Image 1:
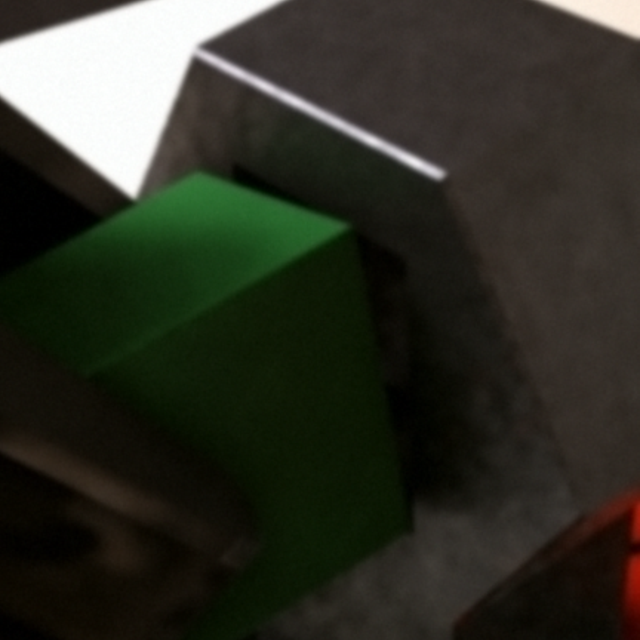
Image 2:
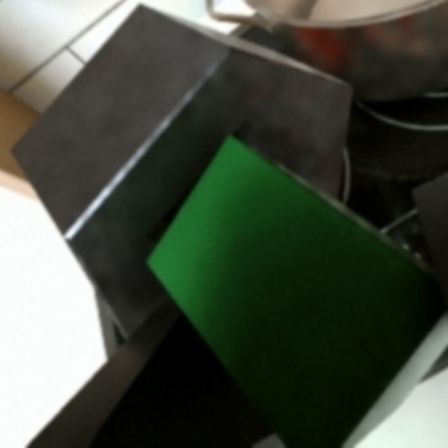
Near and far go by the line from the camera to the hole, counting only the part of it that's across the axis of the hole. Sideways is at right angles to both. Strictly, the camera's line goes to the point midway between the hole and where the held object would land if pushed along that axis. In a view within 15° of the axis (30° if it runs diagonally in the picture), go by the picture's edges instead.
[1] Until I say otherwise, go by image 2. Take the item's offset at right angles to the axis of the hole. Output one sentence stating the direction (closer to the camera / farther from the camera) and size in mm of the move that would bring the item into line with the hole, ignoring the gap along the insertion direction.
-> Move it 1.9 mm farther from the camera.
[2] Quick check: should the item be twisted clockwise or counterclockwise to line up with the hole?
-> clockwise
